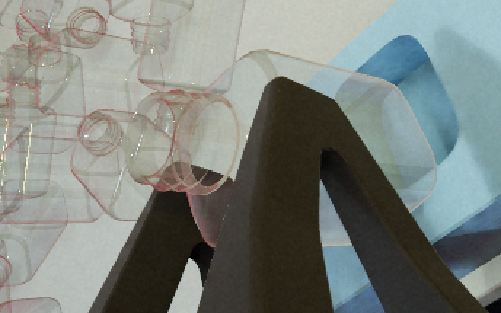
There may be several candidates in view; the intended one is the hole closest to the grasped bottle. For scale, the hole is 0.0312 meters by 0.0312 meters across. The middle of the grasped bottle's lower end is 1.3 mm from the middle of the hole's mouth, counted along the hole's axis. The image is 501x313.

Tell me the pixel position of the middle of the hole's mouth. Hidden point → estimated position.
x=390, y=117
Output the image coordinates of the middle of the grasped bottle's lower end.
x=377, y=160
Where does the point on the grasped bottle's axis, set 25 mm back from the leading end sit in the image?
x=299, y=152
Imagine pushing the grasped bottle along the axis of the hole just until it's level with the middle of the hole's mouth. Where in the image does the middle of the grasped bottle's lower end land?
x=381, y=161
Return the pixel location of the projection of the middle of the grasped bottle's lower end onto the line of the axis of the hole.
x=386, y=116
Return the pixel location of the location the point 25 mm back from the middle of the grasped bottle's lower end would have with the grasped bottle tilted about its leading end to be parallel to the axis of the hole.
x=293, y=153
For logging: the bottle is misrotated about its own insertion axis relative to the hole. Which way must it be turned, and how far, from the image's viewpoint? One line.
clockwise 2 degrees
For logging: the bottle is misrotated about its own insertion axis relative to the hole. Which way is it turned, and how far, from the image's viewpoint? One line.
counterclockwise 2 degrees
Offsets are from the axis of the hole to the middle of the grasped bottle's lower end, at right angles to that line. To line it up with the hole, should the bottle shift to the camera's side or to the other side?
the camera's side
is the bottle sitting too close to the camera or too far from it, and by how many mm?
too far from the camera, 1.3 mm
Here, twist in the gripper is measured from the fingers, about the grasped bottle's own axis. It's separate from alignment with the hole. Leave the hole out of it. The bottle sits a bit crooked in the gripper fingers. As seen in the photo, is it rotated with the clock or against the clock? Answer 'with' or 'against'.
against
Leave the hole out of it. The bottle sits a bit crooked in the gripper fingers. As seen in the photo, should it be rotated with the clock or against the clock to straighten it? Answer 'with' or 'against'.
with
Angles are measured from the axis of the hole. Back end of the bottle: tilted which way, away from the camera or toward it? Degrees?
Toward the camera, 4°
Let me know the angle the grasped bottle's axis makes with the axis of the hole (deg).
4
